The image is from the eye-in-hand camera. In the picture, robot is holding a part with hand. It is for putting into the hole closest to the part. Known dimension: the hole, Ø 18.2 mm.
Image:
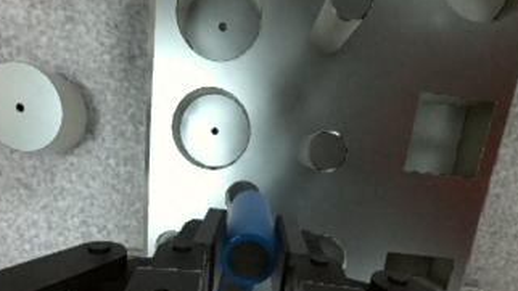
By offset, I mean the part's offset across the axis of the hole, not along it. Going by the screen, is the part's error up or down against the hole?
The error is down on the screen.
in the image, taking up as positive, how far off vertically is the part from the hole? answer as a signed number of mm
-2.0 mm
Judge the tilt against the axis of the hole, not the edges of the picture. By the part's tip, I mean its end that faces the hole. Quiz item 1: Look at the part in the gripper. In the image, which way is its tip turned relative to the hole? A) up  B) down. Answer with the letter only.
A
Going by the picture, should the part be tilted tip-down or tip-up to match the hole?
tip-down
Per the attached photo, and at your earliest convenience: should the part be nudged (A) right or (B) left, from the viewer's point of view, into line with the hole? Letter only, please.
B
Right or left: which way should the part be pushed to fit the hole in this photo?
It should be pushed to the left.
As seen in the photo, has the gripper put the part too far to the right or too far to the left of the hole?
It has put it too far to the right.
